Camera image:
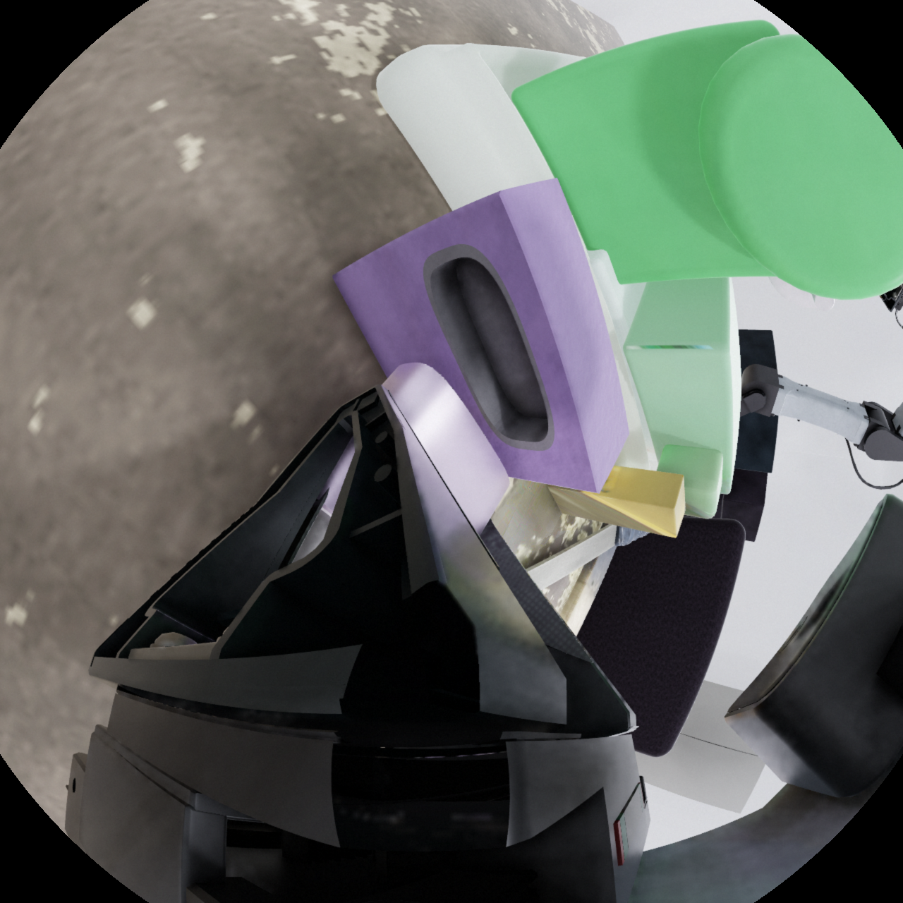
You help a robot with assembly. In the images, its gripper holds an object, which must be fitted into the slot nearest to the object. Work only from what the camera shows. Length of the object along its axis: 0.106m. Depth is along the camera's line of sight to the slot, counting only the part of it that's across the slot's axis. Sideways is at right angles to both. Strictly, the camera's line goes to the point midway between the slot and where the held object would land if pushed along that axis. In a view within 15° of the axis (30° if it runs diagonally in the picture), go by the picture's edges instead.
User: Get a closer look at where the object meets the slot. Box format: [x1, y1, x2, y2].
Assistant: [320, 120, 760, 560]
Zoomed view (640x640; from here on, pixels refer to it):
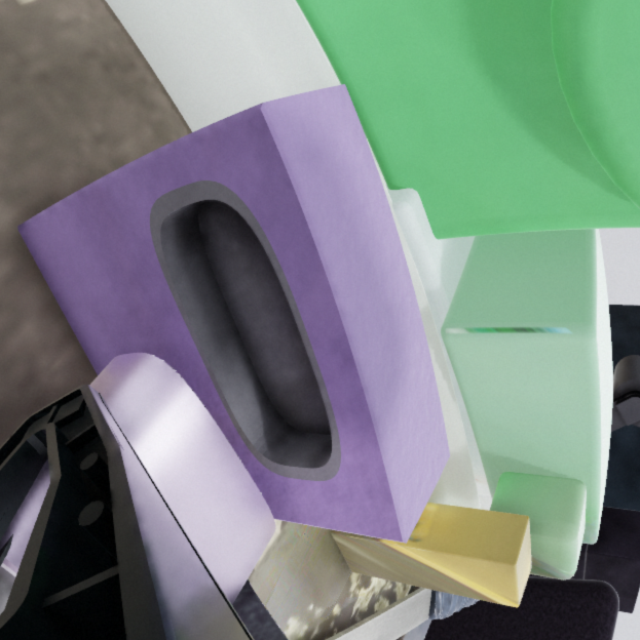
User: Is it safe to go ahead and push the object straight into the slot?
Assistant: Not yet. Tilt the object's tail end 8° up in the image and 4° toward the camera, pivoting on its leading end. Move the object 7.8 mm up in the image and 21.5 mm toward the camera. Then push it straight in.
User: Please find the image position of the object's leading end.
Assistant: [203, 448]
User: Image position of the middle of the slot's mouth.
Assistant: [249, 347]
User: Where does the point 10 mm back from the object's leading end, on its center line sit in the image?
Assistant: [178, 484]
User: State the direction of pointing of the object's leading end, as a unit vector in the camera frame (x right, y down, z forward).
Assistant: [0.52, -0.75, 0.42]
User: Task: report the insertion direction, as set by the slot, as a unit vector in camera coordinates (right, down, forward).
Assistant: [0.60, -0.64, 0.49]
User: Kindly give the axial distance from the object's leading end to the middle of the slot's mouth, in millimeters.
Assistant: 8.9 mm
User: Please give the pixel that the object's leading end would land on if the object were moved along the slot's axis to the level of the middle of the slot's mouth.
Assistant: [228, 423]
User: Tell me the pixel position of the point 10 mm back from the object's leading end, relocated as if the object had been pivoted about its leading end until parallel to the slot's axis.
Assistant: [174, 478]
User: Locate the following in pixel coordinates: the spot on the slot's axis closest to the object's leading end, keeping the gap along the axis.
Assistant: [222, 372]
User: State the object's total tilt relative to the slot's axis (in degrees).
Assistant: 9°
